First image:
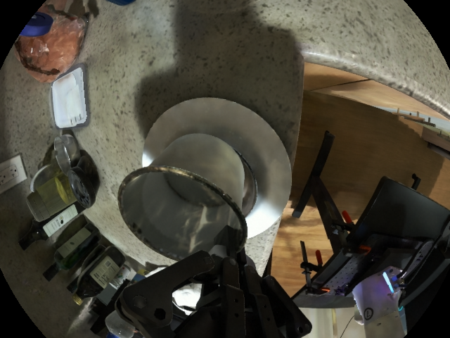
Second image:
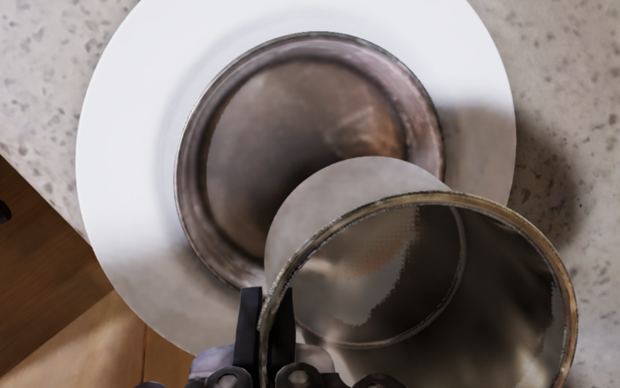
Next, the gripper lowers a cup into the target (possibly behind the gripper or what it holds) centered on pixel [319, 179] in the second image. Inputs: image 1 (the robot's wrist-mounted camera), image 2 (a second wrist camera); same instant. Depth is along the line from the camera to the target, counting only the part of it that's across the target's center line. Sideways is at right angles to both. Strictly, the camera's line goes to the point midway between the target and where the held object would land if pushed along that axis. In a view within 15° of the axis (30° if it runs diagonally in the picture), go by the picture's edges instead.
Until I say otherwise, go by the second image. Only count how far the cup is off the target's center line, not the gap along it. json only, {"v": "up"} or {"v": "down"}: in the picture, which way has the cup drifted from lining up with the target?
{"v": "down"}
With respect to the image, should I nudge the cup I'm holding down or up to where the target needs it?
up
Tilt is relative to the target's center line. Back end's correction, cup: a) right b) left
a
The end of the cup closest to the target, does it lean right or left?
It leans right.
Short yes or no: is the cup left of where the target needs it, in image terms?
No
